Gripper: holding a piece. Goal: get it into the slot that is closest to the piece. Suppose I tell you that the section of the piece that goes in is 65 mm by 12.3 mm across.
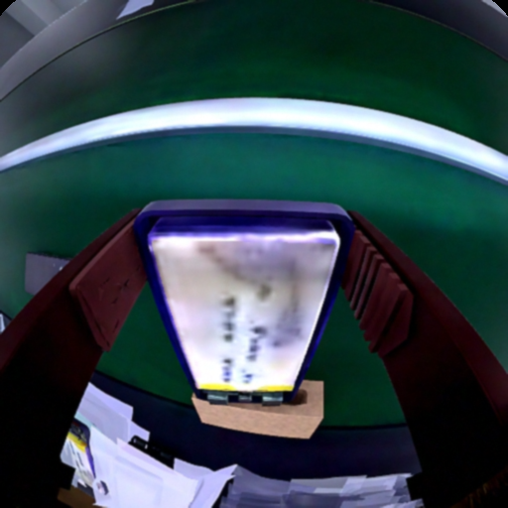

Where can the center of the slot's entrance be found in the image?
(260, 392)
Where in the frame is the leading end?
(245, 398)
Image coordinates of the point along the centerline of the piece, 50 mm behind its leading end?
(244, 367)
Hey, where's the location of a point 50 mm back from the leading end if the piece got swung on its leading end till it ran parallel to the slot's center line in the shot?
(243, 358)
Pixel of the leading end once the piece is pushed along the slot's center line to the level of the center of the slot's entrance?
(245, 400)
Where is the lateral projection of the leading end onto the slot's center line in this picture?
(260, 391)
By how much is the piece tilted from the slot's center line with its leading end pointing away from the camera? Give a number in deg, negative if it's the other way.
6
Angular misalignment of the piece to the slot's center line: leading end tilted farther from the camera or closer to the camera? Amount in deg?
Farther, 6°
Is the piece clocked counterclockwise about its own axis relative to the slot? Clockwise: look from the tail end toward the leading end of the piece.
Yes
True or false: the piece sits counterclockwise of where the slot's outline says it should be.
True.
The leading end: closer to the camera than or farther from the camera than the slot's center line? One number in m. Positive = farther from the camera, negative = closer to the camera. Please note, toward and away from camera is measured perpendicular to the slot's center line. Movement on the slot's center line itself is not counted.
-0.0063
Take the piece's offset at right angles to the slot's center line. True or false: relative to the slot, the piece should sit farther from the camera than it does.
True
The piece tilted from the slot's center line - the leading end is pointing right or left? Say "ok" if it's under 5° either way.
ok
